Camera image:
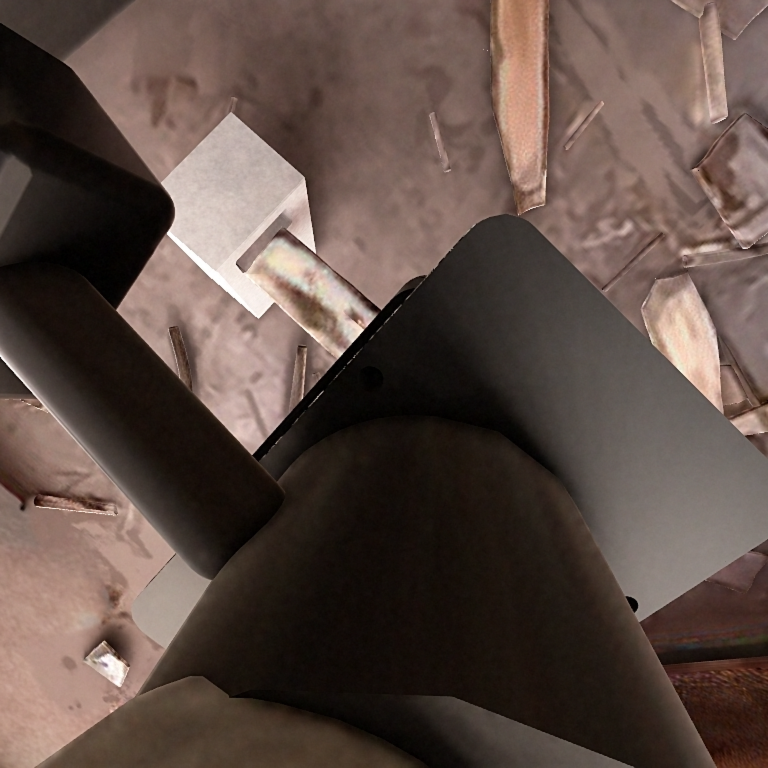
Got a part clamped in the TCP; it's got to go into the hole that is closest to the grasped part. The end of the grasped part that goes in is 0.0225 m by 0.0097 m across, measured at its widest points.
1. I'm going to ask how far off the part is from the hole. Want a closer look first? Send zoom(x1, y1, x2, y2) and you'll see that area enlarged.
zoom(160, 180, 360, 380)
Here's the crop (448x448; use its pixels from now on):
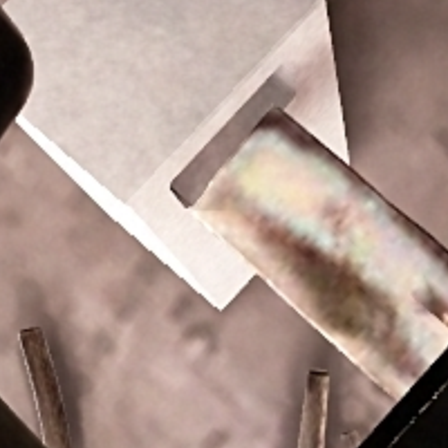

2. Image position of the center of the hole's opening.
(236, 137)

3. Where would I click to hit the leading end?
(233, 159)

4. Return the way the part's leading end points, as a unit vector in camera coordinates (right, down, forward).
[-0.76, -0.65, -0.09]

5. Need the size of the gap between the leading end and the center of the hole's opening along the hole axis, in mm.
2 mm

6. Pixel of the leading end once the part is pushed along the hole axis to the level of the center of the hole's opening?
(224, 151)

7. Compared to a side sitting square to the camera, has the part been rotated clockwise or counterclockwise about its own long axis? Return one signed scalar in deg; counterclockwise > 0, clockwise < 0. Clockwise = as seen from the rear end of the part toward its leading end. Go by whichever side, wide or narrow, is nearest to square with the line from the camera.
-5

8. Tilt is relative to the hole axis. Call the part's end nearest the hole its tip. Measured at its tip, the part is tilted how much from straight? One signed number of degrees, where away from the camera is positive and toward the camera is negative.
-3°

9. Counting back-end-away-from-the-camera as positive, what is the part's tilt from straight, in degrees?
3 degrees

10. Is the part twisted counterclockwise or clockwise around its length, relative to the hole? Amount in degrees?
counterclockwise, 4°

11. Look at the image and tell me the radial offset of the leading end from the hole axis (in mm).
3 mm
